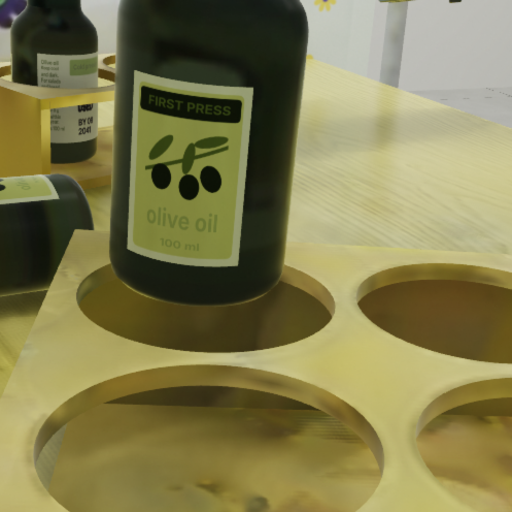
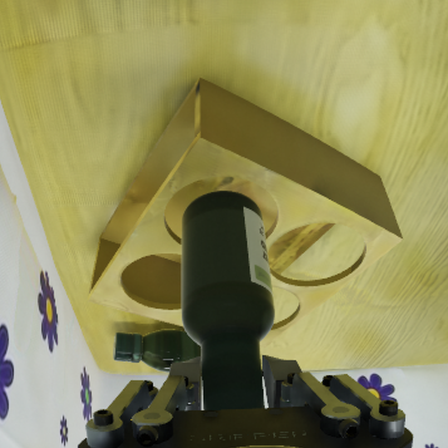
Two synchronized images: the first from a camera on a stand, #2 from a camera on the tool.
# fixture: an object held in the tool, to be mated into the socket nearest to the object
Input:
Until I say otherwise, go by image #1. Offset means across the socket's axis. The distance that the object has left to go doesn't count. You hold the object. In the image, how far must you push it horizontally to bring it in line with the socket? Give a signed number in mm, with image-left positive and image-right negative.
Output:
-3 mm

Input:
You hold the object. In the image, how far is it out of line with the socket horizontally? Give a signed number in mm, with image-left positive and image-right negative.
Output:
+3 mm

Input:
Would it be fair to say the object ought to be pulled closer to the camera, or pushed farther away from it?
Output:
pulled
